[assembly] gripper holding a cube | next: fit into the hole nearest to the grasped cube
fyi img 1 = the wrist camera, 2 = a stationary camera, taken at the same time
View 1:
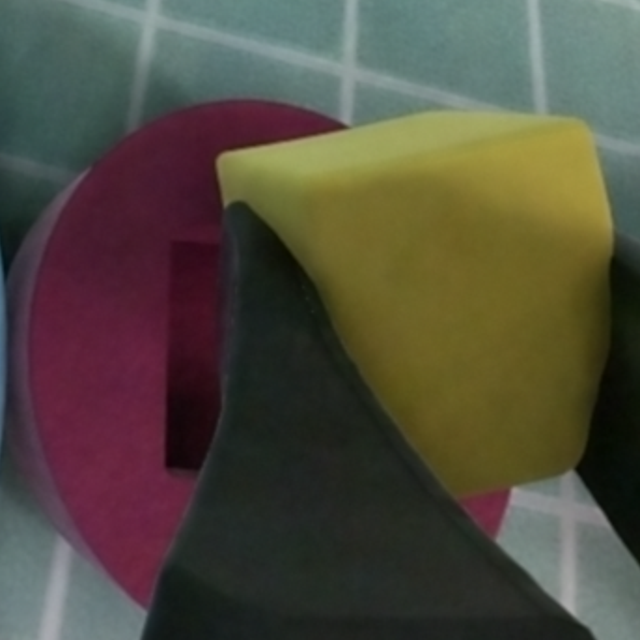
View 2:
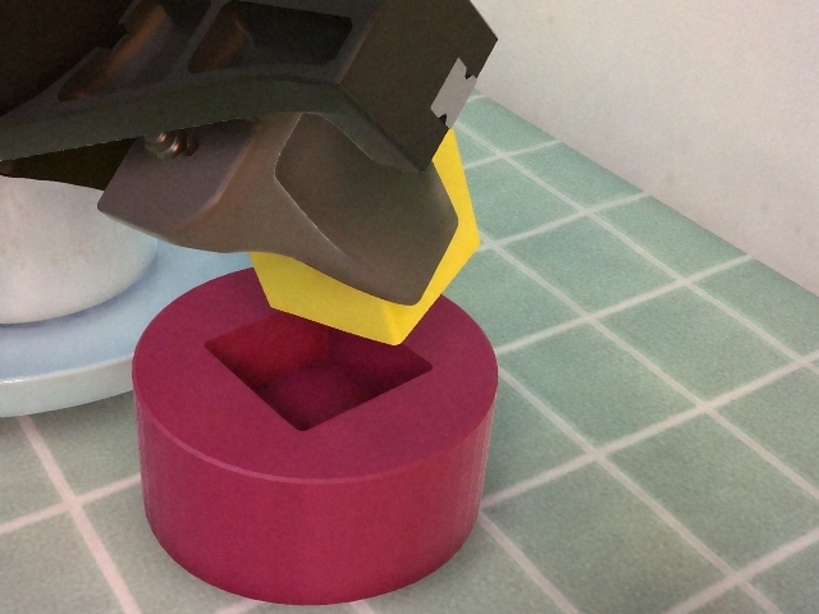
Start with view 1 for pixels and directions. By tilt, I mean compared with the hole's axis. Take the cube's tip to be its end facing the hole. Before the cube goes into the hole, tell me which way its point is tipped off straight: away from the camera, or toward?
Away
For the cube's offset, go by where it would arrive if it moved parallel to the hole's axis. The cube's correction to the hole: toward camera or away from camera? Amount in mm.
Toward camera, 5.3 mm.
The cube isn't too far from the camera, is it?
Yes, it is.
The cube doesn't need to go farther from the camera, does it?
No, it doesn't.
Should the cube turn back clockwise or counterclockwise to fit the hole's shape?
clockwise
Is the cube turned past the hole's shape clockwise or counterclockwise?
counterclockwise
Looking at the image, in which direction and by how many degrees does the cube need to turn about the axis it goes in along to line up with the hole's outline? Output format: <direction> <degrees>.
clockwise 16
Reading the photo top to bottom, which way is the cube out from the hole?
Toward the top
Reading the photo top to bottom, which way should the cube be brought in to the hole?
Toward the bottom
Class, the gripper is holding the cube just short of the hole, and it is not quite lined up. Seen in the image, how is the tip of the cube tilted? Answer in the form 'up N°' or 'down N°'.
up 15°
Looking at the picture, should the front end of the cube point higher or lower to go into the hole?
lower
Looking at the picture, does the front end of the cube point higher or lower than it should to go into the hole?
higher
